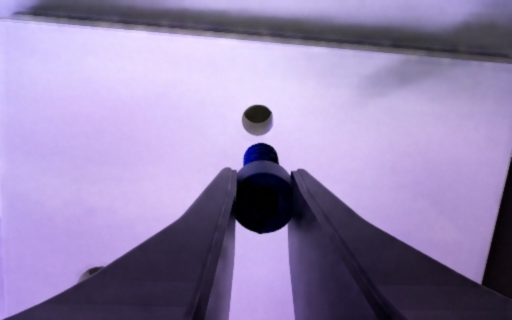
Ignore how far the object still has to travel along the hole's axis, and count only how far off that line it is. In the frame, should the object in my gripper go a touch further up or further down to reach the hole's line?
up
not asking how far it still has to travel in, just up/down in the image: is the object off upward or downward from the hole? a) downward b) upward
a
